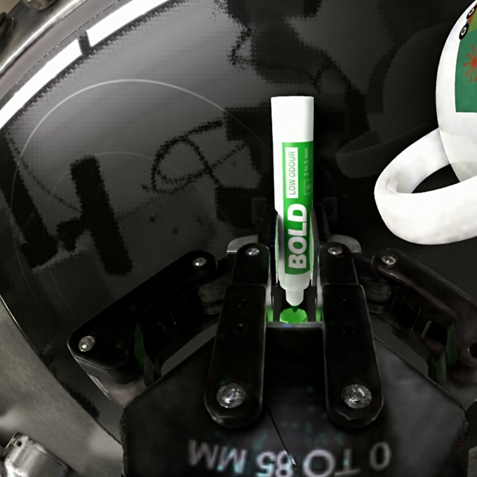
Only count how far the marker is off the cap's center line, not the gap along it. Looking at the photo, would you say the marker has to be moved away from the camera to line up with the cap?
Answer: No
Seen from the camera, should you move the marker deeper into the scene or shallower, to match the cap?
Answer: Shallower
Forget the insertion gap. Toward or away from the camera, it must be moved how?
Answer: Toward the camera
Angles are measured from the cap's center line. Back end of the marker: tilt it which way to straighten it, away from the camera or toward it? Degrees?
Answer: Away from the camera, 1.7°
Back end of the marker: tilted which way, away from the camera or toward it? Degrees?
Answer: Toward the camera, 1.7°
